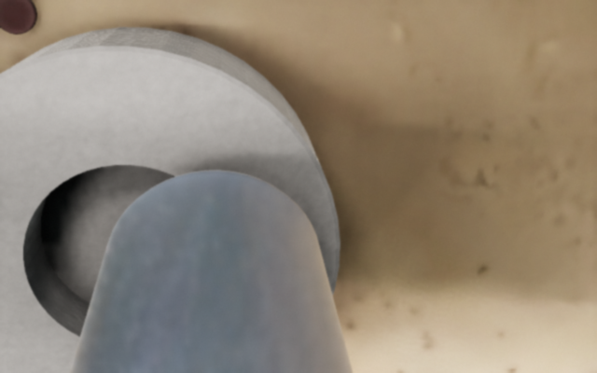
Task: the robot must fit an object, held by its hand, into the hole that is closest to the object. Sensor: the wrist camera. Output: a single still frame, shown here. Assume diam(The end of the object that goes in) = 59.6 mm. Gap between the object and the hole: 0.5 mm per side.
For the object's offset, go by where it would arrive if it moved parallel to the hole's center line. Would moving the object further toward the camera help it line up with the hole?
No
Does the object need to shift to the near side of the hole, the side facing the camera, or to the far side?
far
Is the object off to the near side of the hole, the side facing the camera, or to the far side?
near
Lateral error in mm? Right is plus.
24.2 mm
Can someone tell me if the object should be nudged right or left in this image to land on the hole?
It should be nudged left.
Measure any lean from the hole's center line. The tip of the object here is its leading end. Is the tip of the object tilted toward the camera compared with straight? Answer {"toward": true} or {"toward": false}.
{"toward": true}
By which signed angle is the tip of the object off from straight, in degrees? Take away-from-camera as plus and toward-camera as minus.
-4.9°
